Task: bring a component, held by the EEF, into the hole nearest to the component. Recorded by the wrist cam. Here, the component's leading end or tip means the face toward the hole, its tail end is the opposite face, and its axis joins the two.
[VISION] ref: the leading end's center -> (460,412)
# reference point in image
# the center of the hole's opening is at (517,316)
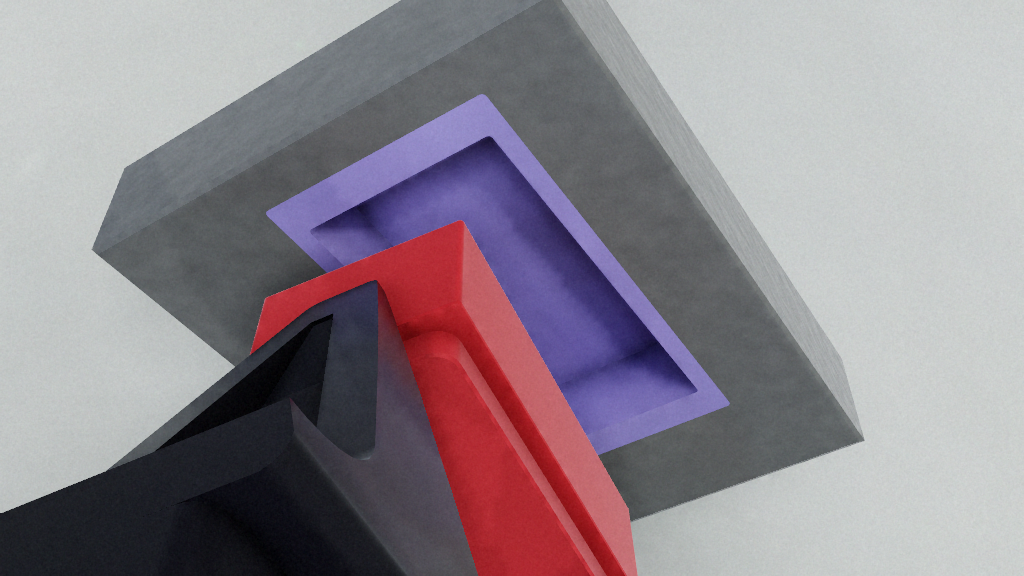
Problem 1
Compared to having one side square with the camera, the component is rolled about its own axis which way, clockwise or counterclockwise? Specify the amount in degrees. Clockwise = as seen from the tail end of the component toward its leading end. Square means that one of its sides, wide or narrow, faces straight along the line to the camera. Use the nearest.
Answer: counterclockwise, 27°

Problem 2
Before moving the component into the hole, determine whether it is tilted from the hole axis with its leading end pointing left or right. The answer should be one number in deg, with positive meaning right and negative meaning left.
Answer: -1

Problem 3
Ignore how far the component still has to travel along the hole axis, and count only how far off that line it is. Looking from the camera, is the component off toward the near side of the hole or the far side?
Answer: Far side

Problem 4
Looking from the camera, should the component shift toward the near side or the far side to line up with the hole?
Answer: Near side

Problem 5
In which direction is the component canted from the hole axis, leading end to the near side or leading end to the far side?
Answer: far side

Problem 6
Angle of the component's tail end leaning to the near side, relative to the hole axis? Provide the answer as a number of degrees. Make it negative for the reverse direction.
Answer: +9

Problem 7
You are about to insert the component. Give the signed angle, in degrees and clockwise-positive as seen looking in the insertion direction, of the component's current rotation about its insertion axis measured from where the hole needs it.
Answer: +8°

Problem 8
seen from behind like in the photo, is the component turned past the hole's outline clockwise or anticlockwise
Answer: clockwise
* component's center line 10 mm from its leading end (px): (459,458)
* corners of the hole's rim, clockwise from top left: (308,230), (489,134), (698,391), (538,453)
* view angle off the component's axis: 42°
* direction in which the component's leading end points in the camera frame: [-0.02, -0.59, 0.81]
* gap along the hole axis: 14.6 mm
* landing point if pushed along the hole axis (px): (463,343)
